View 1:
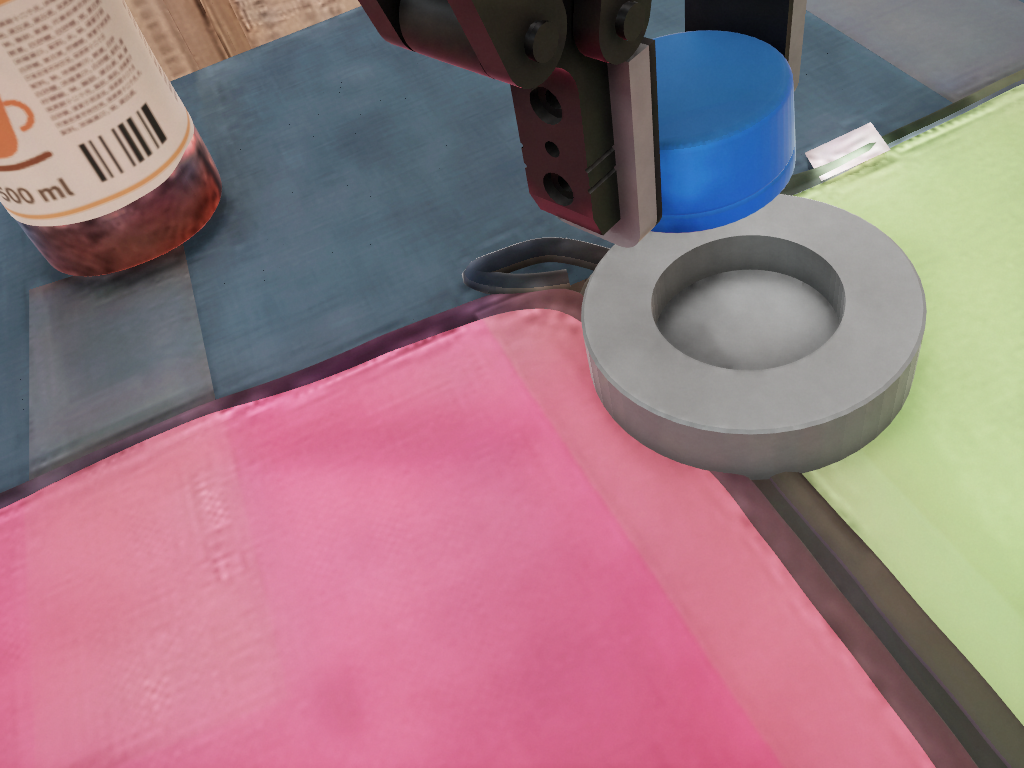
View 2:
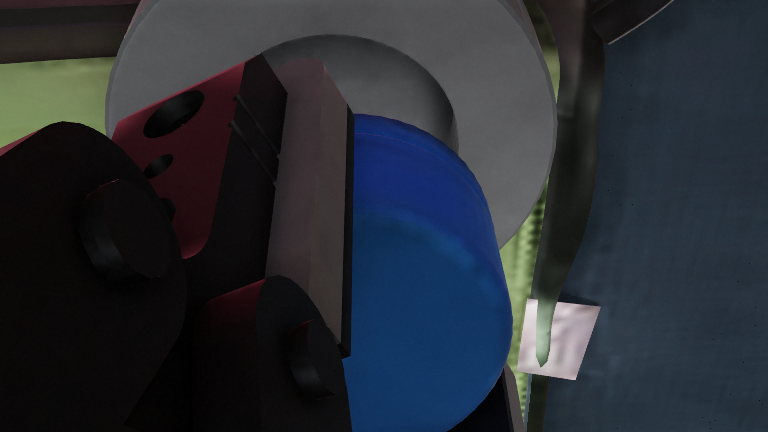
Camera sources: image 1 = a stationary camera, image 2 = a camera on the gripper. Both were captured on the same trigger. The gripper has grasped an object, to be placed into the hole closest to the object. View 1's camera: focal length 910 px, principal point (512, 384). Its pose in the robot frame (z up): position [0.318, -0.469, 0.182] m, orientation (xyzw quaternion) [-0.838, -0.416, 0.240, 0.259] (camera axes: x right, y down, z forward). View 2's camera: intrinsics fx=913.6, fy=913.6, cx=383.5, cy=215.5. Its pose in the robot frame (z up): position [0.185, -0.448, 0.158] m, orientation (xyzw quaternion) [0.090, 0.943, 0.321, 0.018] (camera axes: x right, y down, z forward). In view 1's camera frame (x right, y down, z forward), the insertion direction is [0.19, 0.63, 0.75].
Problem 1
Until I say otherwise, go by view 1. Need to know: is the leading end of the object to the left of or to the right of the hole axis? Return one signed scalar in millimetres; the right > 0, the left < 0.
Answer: -11.6

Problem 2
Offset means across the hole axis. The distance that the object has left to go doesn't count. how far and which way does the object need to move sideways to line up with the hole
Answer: 11.6 mm right

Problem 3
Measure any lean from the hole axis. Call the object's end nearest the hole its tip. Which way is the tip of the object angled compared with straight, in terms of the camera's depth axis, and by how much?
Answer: Toward the camera, 2°

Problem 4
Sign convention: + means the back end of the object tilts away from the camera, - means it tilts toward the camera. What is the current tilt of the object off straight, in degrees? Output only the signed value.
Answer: +2

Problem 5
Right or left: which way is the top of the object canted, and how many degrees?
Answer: Left, 2 degrees

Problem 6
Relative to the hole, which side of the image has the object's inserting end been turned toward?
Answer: Right

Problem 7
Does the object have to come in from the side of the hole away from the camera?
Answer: No
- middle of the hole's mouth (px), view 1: (746, 298)
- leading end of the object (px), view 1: (687, 170)
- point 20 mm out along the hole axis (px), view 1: (746, 232)
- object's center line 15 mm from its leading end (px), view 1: (680, 102)
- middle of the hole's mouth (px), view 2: (333, 150)
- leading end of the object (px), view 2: (333, 246)
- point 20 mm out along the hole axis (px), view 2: (330, 222)
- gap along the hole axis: 41.4 mm
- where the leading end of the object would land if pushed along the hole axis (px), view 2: (338, 84)
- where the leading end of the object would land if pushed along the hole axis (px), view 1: (694, 317)
